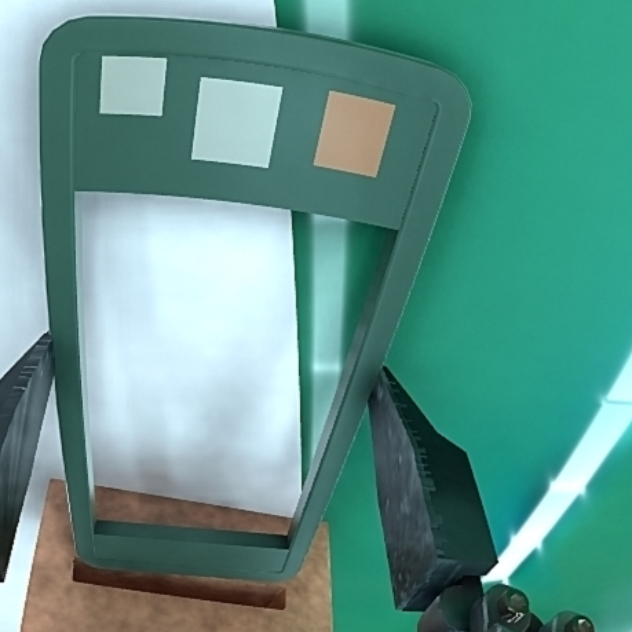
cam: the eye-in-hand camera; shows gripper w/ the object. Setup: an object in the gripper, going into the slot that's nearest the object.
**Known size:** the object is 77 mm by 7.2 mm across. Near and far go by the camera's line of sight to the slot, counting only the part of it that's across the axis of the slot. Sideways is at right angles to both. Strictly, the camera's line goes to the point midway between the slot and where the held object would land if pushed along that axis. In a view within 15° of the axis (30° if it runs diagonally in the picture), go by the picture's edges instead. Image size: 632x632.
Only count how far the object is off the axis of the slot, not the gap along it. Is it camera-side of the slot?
No.
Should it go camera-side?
Yes.
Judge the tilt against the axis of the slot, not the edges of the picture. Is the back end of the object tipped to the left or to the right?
left
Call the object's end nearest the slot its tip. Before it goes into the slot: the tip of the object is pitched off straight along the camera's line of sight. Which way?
Toward the lens
